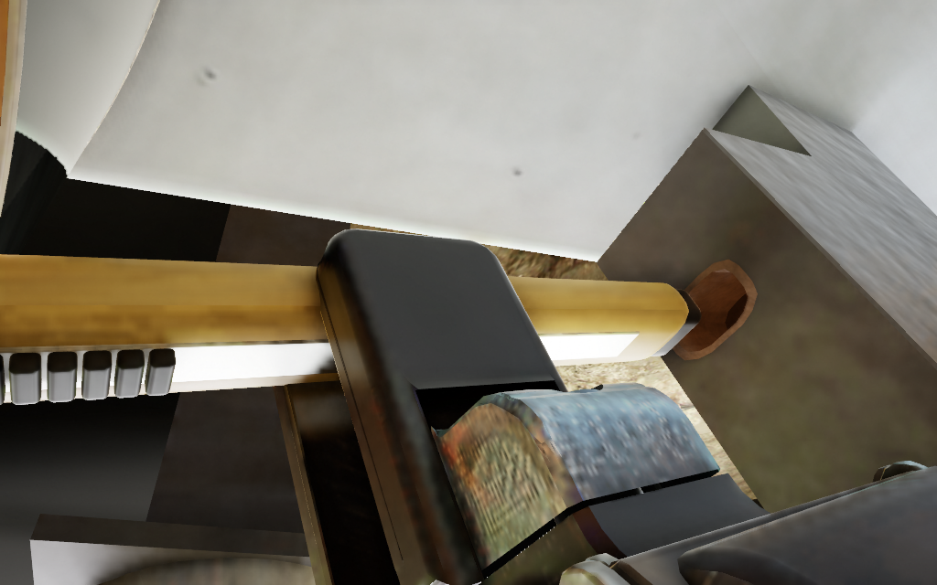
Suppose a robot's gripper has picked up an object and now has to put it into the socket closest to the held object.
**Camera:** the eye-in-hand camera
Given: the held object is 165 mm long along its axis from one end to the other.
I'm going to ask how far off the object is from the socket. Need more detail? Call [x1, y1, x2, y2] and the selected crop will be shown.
[520, 190, 790, 460]
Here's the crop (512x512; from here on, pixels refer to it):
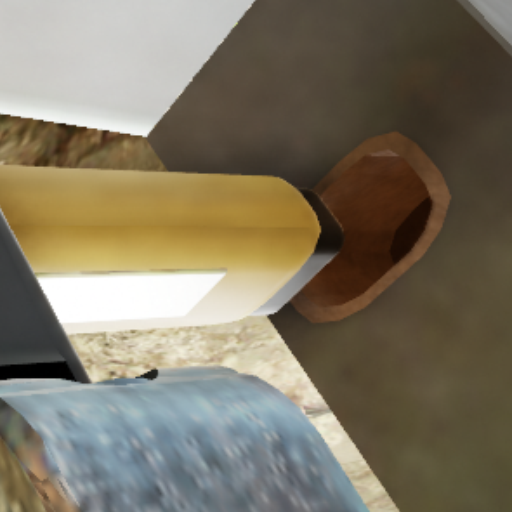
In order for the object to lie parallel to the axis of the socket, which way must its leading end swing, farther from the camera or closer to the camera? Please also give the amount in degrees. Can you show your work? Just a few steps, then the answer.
Leading end at (296, 251)
20 mm back along its center line: (139, 253)
If it were straight, that would be at (142, 256)
The difference has a component of 2.9 px farther from the camera
At about 9.0 px/mm, that's 2.9 / 9.0 = 0.3 mm
Its rear end leans asin(0.3 / 20) = 1° that way, so its leading end points closer to the camera
So: farther, 1°
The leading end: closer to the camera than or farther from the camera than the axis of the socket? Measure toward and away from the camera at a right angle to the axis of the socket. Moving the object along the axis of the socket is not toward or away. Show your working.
Leading end at (296, 251), socket at (354, 231)
Gap along the axis ≈ 2.1 mm
Pushed straight in, it lands at (310, 251)
Its miss has a component of 44.3 px farther from the camera
Scale that way ≈ 9.59 px/mm
Offset = 44.3 / 9.59 = 4.6 mm
So: farther
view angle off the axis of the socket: 34°
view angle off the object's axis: 38°
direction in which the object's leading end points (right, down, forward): [0.83, 0.02, 0.55]
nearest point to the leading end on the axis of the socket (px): (339, 231)
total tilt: 1°
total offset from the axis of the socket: 4.9 mm
